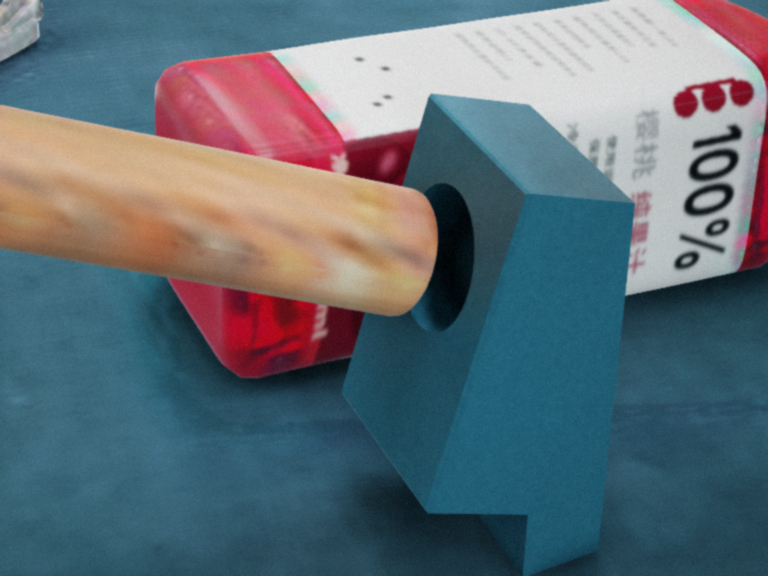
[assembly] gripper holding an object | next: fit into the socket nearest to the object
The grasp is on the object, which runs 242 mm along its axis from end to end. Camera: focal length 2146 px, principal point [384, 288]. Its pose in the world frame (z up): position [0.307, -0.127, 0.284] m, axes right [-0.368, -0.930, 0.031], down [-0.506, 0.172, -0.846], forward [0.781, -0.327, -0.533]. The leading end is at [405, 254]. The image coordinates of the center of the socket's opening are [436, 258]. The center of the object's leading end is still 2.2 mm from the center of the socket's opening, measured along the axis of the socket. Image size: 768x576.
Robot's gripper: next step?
Tilt the object's back end 6° toward the bottom of the picture and 3° away from the viewer, pivoting on its leading end. Move the object 9.1 mm toward the viewer. Then guide it straight in.
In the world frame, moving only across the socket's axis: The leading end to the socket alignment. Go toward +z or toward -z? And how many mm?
3.7 mm +z
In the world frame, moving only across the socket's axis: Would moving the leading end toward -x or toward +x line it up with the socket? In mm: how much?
8.2 mm -x
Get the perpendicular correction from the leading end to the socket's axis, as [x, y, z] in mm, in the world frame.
[-8.2, -1.0, 3.7]
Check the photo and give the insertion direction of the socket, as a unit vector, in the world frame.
[0.00, -0.96, -0.27]
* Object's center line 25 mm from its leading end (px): [296, 233]
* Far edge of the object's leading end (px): [373, 251]
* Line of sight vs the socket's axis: 62°
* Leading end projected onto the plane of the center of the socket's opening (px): [415, 254]
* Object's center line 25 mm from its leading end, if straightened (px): [292, 245]
